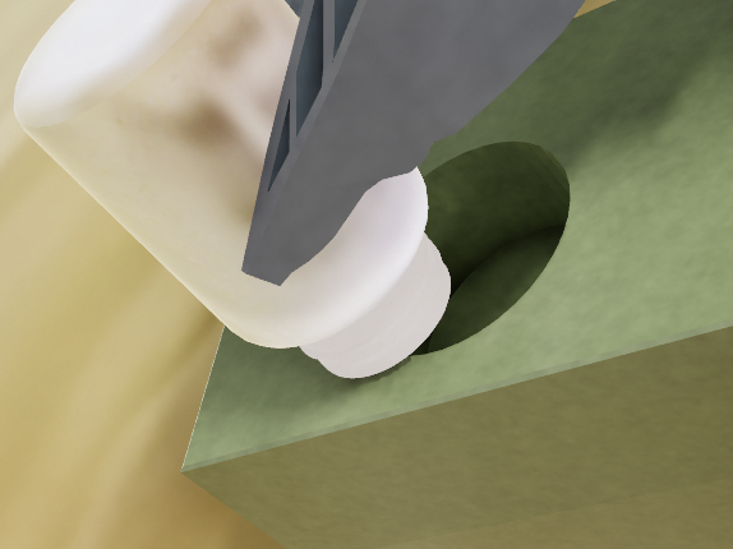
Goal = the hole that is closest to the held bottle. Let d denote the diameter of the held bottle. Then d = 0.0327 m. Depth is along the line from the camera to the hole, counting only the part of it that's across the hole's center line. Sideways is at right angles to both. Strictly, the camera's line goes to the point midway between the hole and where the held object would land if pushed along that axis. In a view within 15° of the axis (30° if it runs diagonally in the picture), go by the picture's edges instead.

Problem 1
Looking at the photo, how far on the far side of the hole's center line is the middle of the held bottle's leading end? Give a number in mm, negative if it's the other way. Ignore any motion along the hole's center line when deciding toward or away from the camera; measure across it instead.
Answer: -1

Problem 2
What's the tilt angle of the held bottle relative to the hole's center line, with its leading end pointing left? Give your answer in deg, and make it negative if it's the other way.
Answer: 3

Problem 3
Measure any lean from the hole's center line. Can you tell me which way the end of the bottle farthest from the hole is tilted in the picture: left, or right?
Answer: Right
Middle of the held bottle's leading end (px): [383, 313]
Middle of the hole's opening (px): [454, 244]
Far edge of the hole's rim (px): [401, 196]
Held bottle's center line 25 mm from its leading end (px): [276, 195]
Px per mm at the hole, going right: 7.2
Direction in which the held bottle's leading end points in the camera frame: [0.54, 0.62, 0.57]

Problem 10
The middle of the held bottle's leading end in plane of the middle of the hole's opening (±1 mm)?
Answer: Yes
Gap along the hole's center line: 1 mm
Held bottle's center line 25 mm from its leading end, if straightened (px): [268, 204]
